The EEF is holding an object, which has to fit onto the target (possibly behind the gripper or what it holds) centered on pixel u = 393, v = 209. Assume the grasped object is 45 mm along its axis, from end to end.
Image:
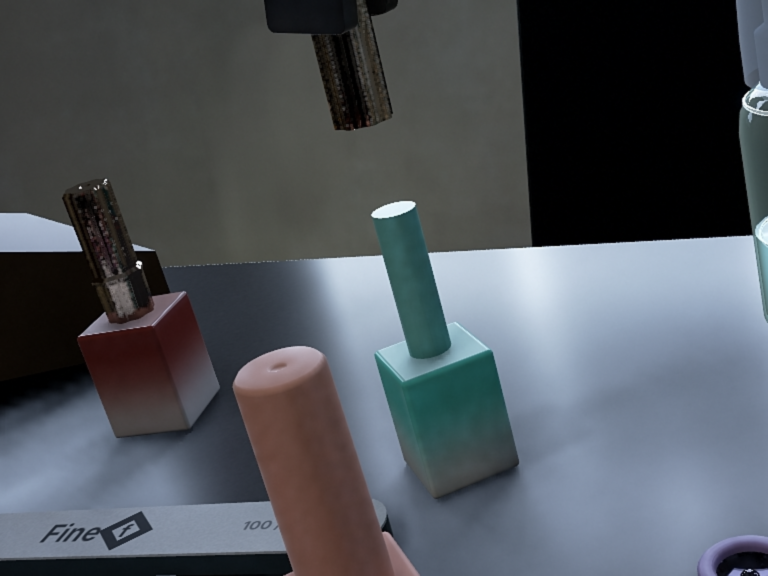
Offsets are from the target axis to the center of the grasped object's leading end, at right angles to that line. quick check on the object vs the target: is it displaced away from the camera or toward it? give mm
toward the camera, 3 mm
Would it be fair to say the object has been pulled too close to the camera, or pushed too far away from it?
pulled
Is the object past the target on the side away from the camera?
No
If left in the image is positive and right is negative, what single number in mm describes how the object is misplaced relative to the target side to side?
+1 mm
